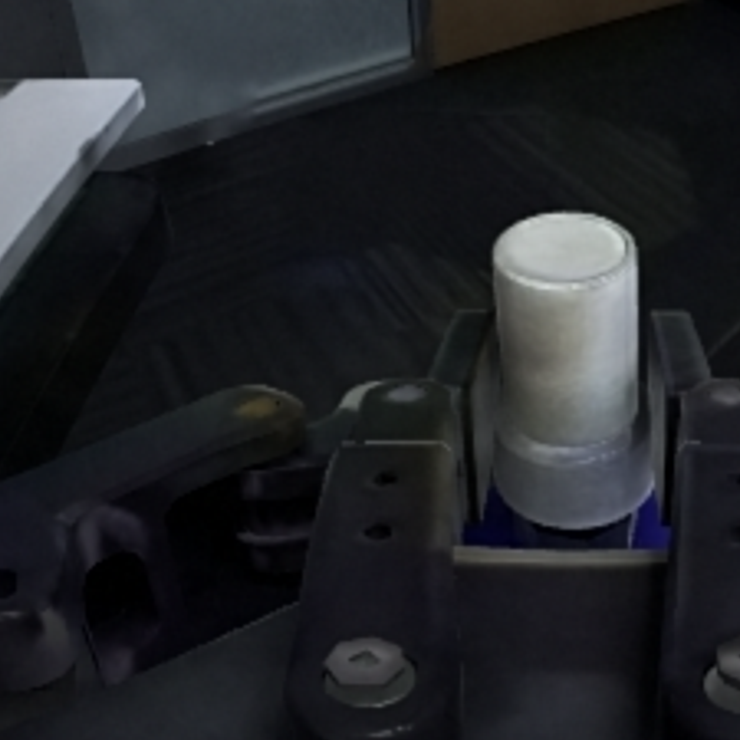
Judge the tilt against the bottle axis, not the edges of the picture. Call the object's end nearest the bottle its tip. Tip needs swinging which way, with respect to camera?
Away from the camera.
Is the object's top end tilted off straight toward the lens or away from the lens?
Away from the lens, 5 degrees.
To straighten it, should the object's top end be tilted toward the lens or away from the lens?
Toward the lens, 5 degrees.
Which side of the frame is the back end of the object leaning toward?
Left
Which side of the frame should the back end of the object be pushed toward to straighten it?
Right
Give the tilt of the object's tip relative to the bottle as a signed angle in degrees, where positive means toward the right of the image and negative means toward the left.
+2°
